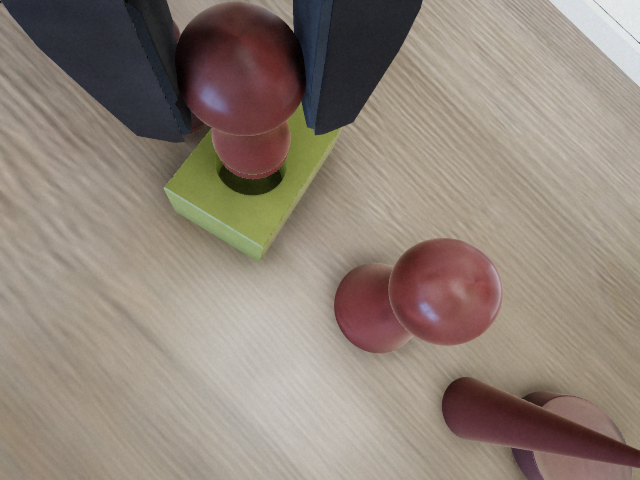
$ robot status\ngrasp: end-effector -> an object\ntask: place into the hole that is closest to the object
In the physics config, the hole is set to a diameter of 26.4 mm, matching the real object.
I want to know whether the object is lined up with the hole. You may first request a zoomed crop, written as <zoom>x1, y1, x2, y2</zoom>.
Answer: <zoom>180, 0, 460, 280</zoom>
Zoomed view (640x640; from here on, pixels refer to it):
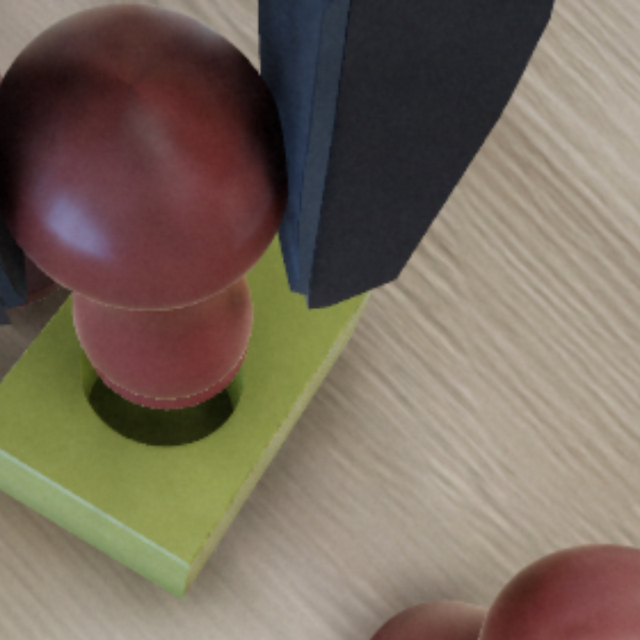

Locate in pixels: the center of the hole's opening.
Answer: [163, 370]

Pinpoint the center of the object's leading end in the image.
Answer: [167, 330]

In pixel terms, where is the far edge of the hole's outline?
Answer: [167, 298]

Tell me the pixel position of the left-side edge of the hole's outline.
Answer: [79, 363]

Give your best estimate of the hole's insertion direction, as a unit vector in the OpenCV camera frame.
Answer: [-0.19, 0.25, 0.95]

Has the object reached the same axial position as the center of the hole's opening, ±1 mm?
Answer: no

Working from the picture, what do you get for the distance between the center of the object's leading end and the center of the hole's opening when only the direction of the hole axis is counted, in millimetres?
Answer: 13

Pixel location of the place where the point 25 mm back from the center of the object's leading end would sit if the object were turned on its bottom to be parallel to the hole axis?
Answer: [172, 229]

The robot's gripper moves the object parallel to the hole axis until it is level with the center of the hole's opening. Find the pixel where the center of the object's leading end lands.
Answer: [164, 370]

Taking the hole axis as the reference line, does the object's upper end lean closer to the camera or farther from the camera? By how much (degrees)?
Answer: 9.0° closer

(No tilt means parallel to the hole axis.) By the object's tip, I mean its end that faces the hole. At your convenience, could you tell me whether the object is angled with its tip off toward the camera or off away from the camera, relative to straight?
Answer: Away

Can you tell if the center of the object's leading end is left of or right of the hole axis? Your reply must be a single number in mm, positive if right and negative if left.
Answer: 0
